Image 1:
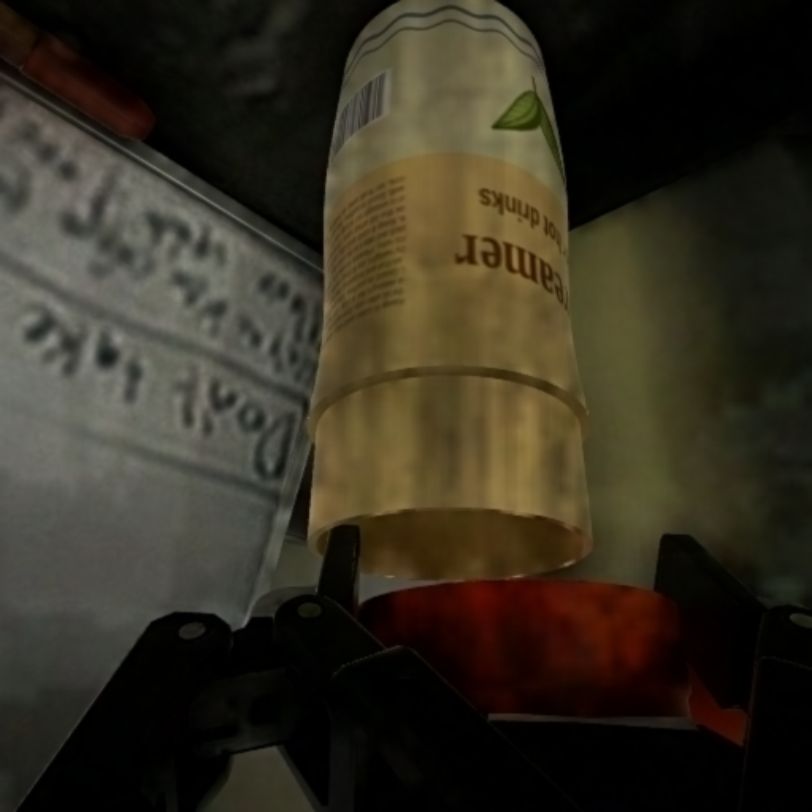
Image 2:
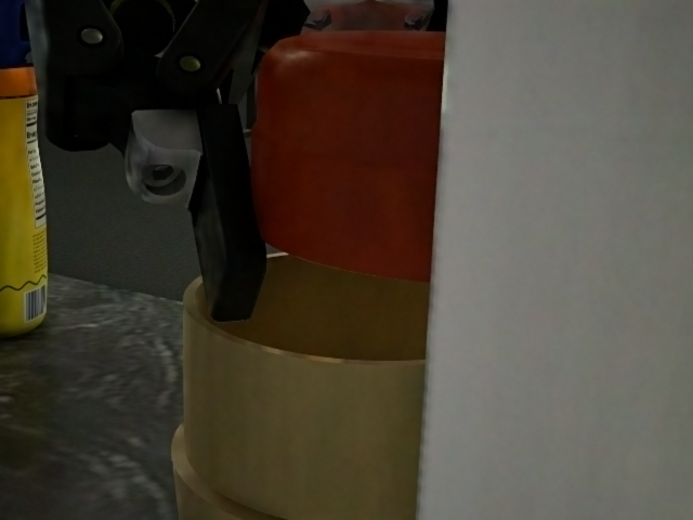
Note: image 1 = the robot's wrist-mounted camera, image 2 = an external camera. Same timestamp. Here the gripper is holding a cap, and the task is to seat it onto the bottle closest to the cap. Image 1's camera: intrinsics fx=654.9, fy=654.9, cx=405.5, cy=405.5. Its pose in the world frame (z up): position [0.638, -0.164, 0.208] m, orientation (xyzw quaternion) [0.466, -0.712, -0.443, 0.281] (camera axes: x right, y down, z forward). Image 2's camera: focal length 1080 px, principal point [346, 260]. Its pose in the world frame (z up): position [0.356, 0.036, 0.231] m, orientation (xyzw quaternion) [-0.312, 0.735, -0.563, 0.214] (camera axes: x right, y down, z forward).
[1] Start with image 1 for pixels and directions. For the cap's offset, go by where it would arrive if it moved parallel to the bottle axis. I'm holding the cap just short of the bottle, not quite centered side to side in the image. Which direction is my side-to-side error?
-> Rightward.

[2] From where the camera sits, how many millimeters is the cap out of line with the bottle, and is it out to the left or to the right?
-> 14.9 mm, to the right

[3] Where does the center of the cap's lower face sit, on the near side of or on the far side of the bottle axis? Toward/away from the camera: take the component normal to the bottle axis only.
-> Far side

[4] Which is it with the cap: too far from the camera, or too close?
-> Too far from the camera, 5.0 mm.

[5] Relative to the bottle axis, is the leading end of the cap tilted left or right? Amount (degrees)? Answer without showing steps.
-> 0°
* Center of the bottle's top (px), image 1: [446, 552]
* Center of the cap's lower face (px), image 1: [511, 612]
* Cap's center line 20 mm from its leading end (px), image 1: [516, 704]
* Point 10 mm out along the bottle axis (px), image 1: [447, 594]
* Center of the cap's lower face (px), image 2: [447, 228]
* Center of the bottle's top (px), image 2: [362, 297]
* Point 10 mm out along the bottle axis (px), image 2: [364, 247]
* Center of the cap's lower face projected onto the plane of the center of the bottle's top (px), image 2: [442, 296]
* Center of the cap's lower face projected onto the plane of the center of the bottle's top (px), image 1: [507, 556]

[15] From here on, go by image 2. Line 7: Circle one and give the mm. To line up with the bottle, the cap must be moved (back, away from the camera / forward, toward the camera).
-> Forward, toward the camera, 3.5 mm

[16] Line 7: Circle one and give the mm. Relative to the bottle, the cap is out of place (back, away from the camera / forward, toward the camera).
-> Back, away from the camera, 3.5 mm
